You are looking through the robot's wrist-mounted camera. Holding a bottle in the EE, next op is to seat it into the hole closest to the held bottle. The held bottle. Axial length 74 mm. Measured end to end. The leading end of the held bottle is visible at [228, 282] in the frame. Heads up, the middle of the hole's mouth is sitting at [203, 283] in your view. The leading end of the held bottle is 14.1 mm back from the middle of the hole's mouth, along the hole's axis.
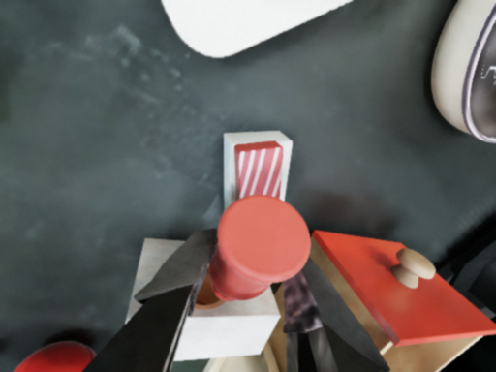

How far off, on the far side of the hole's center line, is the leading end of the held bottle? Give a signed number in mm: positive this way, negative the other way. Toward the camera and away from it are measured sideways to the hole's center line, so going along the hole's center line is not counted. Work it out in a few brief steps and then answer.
Leading end at [228, 282], hole at [203, 283]
Gap along the axis ≈ 14.1 mm
Pushed straight in, it lands at [223, 299]
Its miss has a component of 8.8 px nearer to the camera
Scale that way ≈ 1.39 px/mm
Offset = 8.8 / 1.39 = 6.3 mm
Answer: -6.3
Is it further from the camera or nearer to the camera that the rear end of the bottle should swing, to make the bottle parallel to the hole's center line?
further
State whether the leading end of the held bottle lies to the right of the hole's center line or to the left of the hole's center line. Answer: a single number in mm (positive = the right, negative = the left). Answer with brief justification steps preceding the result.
Leading end at [228, 282], hole at [203, 283]
Gap along the axis ≈ 14.1 mm
Pushed straight in, it lands at [223, 299]
Its miss has a component of 23.6 px to the right
Scale that way ≈ 1.64 px/mm
Offset = 23.6 / 1.64 = 14.4 mm
Answer: +14.4
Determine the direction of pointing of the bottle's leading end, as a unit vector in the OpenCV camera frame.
[-0.24, 0.55, 0.80]
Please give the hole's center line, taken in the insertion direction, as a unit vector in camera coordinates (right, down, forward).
[-0.28, 0.86, 0.43]
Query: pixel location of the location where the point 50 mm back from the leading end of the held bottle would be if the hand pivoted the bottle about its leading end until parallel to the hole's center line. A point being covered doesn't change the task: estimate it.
[254, 212]
